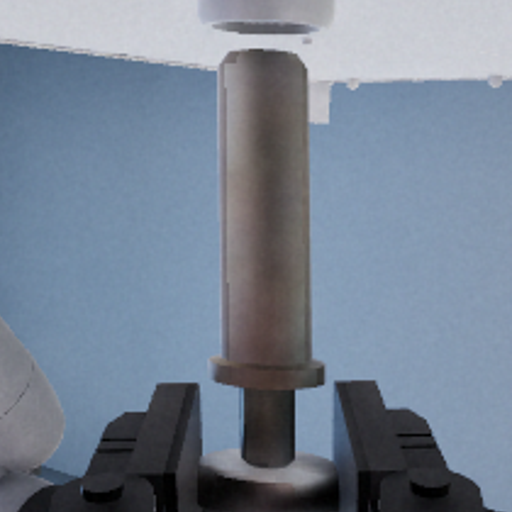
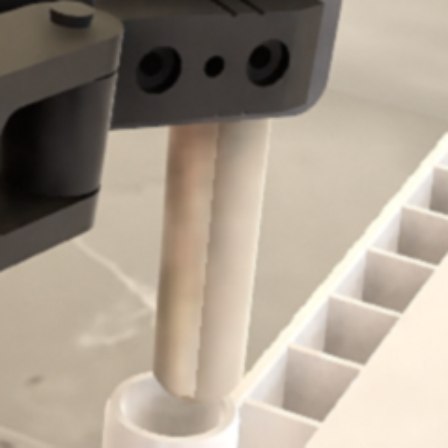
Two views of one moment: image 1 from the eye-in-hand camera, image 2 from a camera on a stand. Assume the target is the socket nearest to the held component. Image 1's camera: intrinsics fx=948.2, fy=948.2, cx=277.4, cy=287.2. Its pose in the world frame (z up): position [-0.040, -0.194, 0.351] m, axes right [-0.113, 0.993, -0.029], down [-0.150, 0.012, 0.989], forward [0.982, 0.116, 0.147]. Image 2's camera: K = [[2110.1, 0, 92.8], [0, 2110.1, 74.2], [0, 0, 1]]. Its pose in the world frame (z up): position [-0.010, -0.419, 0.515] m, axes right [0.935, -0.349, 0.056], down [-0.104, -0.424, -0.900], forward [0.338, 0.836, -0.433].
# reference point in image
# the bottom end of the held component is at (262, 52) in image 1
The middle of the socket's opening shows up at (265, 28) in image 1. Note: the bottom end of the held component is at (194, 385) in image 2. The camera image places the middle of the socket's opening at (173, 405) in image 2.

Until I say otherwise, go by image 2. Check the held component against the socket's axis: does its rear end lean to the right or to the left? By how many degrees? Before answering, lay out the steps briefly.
Leading end at (194, 385)
30 mm back along its center line: (211, 209)
If it were straight, that would be at (210, 210)
The difference has a component of 0.5 px to the right
At about 6.97 px/mm, that's 0.5 / 6.97 = 0.1 mm
Its rear end leans asin(0.1 / 30) = 0° that way
Final answer: 0°
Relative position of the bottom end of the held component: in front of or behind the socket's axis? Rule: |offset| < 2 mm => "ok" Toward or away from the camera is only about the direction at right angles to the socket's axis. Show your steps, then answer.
Image 2: leading end at (194, 385), socket at (173, 405)
Image 1: leading end at (262, 52), socket at (265, 28)
Let g be the gap along the axis, d the offset away from image 2's camera, and s the offset to the right in image 2
s ≈ 2.9 mm
In image 2 it looks 3.3 mm out along the axis: 0.83 g + 0.56 d = 3.3
In image 1 it looks -0.4 mm across the axis (right is positive): 0.86 d - 0.52 s = -0.4
Solving: g = 3.1 mm, d = 1.3 mm
Final answer: ok
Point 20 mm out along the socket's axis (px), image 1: (262, 165)
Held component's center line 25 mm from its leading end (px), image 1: (259, 217)
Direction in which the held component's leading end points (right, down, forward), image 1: [0.02, -0.99, -0.15]
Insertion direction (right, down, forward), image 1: [0.03, -0.99, -0.15]
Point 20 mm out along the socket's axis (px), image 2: (183, 291)
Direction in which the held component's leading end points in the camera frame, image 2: [-0.06, 0.90, 0.42]
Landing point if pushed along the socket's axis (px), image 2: (193, 402)
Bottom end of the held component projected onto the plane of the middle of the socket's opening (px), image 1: (263, 30)
